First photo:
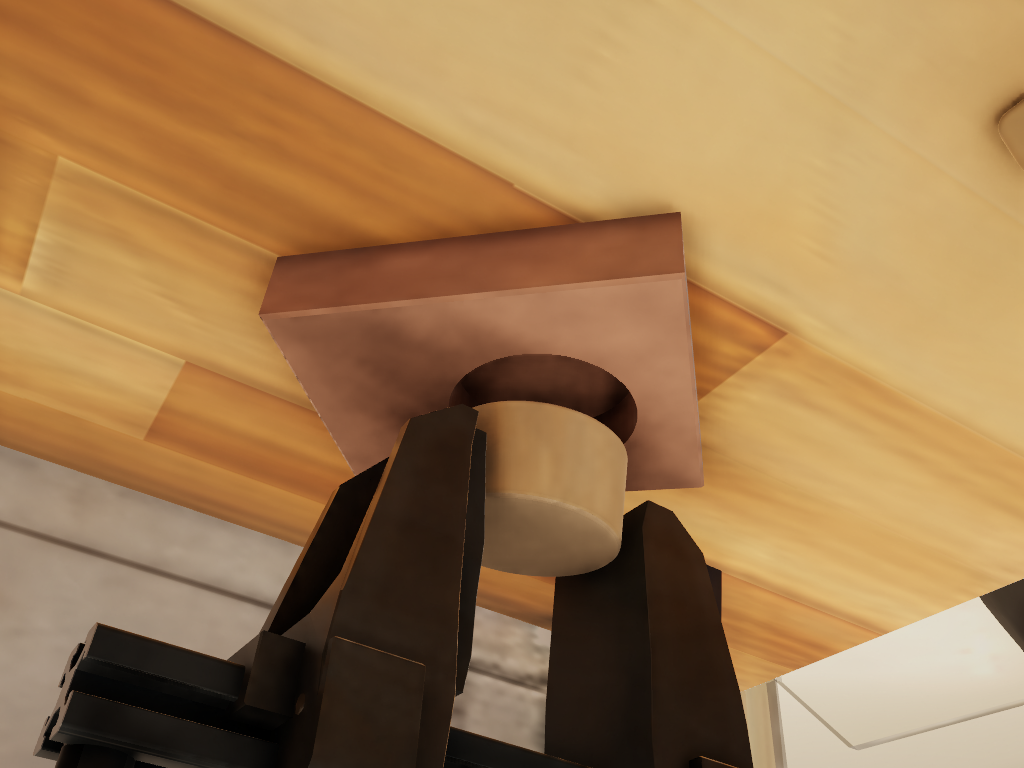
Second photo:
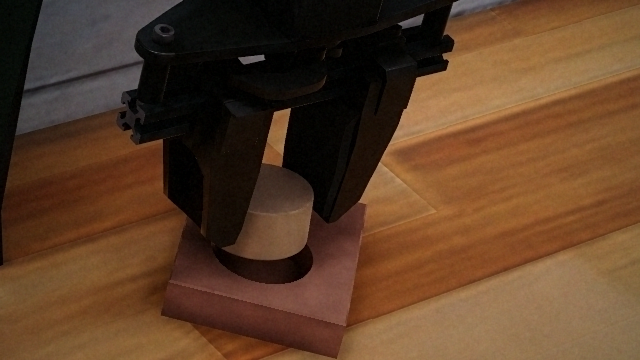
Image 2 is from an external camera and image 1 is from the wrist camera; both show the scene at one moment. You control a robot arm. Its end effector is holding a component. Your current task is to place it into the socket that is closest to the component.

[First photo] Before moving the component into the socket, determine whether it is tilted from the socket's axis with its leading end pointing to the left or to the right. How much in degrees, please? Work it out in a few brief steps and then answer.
Leading end at [535, 448]
10 mm back along its center line: [526, 510]
If it were straight, that would be at [531, 507]
The difference has a component of 4.6 px to the left
At about 7.15 px/mm, that's 4.6 / 7.15 = 0.6 mm
Its back end leans asin(0.6 / 10) = 3° that way, so its leading end points to the right
Answer: 3° right
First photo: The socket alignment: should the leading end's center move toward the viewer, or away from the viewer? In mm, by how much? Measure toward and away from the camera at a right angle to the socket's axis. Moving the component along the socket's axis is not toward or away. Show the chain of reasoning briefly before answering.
The first photo: leading end at [535, 448], socket at [542, 415]
The second photo: leading end at [256, 234], socket at [262, 251]
Let g be the gap along the axis, d the offset away from the first photo's camera, and s the offset to the right in the first photo
s ≈ -0.8 mm
In the first photo it looks 4.9 mm out along the axis: 0.8 g + 0.6 d = 4.9
In the second photo it looks -2.7 mm across the axis (right is positive): -0.98 d - 0.2 s = -2.7
Solving: g = 3.9 mm, d = 2.9 mm
Answer: 2.9 mm toward
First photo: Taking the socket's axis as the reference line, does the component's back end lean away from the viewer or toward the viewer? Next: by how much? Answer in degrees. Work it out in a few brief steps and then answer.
If it were straight, the component would be seen about 55° from end-on
It's seen about 61° from end-on
Its back end leans 61 - 55 = 6° away from the viewer, so its leading end points toward the viewer
Answer: 6° away
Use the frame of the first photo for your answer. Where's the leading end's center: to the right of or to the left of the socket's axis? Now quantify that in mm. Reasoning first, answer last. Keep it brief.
Leading end at [535, 448], socket at [542, 415]
Gap along the axis ≈ 3.9 mm
Pushed straight in, it lands at [536, 426]
Its miss has a component of 5.1 px to the left
Scale that way ≈ 6.78 px/mm
Offset = 5.1 / 6.78 = 0.8 mm
Answer: 0.8 mm left
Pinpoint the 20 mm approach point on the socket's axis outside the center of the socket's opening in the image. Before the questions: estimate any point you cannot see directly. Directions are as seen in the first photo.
[535, 535]
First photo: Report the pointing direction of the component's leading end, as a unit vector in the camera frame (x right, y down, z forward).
[0.13, -0.83, 0.54]
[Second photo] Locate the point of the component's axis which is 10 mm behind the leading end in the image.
[261, 202]
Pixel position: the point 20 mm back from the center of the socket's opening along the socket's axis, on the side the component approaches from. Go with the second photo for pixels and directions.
[278, 191]
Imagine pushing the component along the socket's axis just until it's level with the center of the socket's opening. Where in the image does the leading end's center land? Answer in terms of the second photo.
[253, 245]
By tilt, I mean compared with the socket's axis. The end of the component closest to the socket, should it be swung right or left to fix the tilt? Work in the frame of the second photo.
It should be swung left.
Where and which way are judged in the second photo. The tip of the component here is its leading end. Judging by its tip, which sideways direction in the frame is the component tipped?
Right
